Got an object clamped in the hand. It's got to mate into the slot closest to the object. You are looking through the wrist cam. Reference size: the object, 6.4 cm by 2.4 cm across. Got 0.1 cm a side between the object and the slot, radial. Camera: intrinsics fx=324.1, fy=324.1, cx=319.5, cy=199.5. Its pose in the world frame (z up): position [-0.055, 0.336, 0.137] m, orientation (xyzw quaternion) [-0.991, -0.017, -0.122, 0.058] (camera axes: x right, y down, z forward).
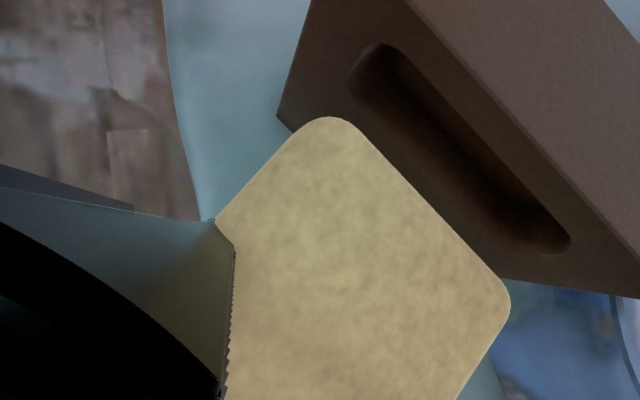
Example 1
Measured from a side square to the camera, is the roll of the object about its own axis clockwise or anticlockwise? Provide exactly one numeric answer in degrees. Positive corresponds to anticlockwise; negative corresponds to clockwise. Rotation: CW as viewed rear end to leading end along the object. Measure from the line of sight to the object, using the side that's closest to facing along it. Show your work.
Across its leading end, its midline runs from x=331, y=117 to x=487, y=280
Square to the camera, that would run from x=322, y=139 to x=529, y=287
So it's rolled about 29° clockwise
Final answer: -29

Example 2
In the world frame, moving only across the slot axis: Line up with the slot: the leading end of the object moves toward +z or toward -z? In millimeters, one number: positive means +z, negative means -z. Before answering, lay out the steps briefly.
Move to the right ≈ -0.9 mm, along [0.70, -0.63, 0.34]
Move away from the viewer ≈ -0.1 mm, along [0.25, -0.22, -0.94]
z: -0.9 × 0.34 + -0.1 × -0.94 = -0.2 mm
Final answer: -0.2

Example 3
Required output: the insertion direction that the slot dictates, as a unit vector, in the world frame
[0.67, 0.74, 0.00]

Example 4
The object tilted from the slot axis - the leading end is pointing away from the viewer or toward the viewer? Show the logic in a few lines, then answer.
Leading end at x=416, y=206
50 mm back along its center line: x=274, y=389
If it were straight, that would be at x=265, y=388
The difference has a component of 4.8 px away from the viewer
At about 1.29 px/mm, that's 4.8 / 1.29 = 3.7 mm
Its rear end leans asin(3.7 / 50) = 4° that way, so its leading end points toward the viewer
Final answer: toward

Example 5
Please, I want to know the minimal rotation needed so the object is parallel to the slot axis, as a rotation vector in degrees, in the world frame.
[-3, 2, -3]

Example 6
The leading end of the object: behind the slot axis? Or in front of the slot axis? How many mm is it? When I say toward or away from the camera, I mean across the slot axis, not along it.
0.1 mm behind

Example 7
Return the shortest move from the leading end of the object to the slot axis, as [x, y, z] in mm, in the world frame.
[-0.6, 0.6, -0.2]

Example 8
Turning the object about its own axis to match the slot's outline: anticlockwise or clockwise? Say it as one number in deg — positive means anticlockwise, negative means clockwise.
8

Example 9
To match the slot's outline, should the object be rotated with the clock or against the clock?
against

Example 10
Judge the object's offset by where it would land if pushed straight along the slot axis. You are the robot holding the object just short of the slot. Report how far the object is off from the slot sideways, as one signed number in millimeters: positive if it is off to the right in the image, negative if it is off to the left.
+0.9 mm
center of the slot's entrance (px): x=449, y=161
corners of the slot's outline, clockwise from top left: x=379, y=26, x=589, y=255, x=496, y=251, x=339, y=86
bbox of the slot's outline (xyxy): [339, 26, 589, 255]
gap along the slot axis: 14.8 mm
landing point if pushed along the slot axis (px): x=452, y=163
